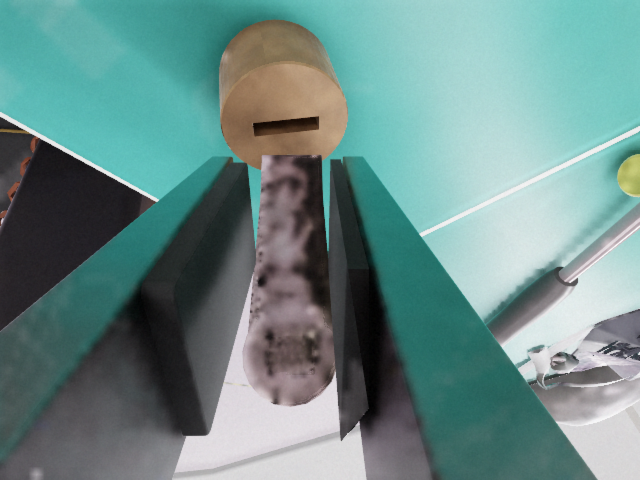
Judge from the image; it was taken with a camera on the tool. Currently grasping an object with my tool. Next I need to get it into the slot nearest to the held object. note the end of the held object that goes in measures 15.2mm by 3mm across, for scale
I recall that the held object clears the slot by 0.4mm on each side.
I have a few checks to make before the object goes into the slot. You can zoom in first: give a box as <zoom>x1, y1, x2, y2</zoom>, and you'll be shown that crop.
<zoom>170, 60, 530, 420</zoom>
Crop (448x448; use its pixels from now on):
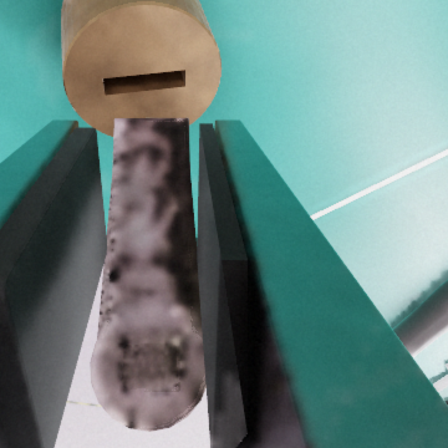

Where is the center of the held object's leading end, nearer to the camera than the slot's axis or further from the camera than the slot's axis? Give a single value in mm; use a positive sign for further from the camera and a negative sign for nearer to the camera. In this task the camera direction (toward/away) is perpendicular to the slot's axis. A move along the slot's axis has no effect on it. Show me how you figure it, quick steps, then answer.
Leading end at (152, 121), slot at (145, 82)
Gap along the axis ≈ 5.2 mm
Pushed straight in, it lands at (148, 104)
Its miss has a component of 21.8 px further from the camera
Scale that way ≈ 4.16 px/mm
Offset = 21.8 / 4.16 = 5.2 mm
=> 5.2

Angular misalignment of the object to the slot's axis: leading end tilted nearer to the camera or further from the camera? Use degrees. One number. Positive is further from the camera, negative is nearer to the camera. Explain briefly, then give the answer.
If it were straight, the object would be seen about 41° from end-on
It's seen about 60° from end-on
Its rear end leans 60 - 41 = 19° further from the camera, so its leading end points nearer to the camera
=> -19

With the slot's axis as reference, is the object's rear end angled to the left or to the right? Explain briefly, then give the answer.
Leading end at (152, 121)
50 mm back along its center line: (150, 391)
If it were straight, that would be at (204, 372)
The difference has a component of 63.3 px to the left
At about 6.76 px/mm, that's 63.3 / 6.76 = 9.4 mm
Its rear end leans asin(9.4 / 50) = 11° that way, so its leading end points to the right
=> Left
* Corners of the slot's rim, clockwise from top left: (102, 78), (185, 69), (185, 86), (105, 95)
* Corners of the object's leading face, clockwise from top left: (114, 117), (189, 116), (188, 124), (116, 125)
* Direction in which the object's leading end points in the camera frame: [-0.02, -0.96, 0.28]
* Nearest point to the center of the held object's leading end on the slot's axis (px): (148, 99)
